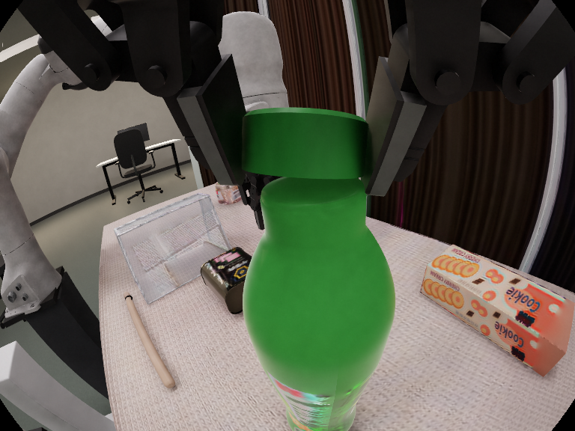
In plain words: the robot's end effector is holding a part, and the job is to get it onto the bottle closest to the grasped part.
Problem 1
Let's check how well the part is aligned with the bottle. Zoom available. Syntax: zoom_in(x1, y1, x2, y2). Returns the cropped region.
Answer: zoom_in(220, 70, 430, 280)
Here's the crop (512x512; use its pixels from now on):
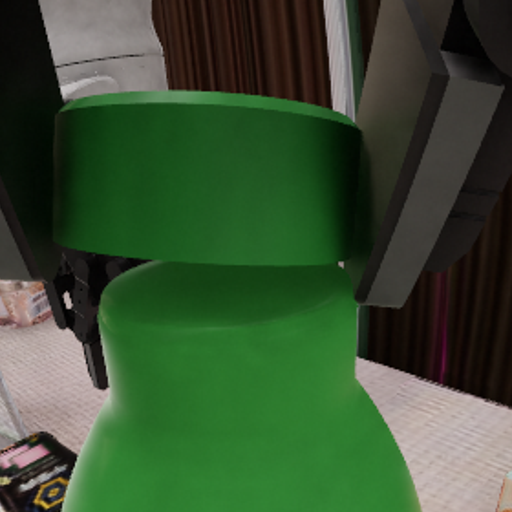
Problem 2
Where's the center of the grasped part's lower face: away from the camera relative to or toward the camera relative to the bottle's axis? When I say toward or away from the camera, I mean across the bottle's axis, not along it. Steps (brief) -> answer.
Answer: Bottom at (202, 240), bottle at (225, 281)
Gap along the axis ≈ 4.5 mm
Pushed straight on, it lands at (205, 271)
Its miss has a component of 11.2 px away from the camera
Scale that way ≈ 2.35 px/mm
Offset = 11.2 / 2.35 = 4.8 mm
Answer: Away
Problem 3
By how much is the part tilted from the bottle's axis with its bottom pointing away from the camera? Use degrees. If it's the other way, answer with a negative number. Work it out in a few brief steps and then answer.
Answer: If it were straight, the part would be seen about 75° from end-on
It's seen about 83° from end-on
Its tail end leans 83 - 75 = 8° away from the camera, so its bottom points toward the camera
Answer: -8
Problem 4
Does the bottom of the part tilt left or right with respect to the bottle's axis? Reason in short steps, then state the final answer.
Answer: Bottom at (202, 240)
10 mm back along its center line: (206, 166)
If it were straight, that would be at (195, 167)
The difference has a component of 10.7 px right
At about 7.63 px/mm, that's 10.7 / 7.63 = 1.4 mm
Its tail end leans asin(1.4 / 10) = 8° that way, so its bottom points left
Answer: Left
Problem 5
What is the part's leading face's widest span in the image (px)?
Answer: 299 px
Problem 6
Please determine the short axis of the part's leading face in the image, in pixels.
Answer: 36 px
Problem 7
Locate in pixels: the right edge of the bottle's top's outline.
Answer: (351, 272)
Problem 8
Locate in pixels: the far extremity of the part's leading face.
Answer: (200, 226)
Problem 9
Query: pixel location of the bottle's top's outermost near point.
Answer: (232, 333)
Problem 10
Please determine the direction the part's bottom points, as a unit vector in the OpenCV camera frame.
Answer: [-0.04, 0.95, 0.31]
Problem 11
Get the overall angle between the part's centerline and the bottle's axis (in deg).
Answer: 11 degrees
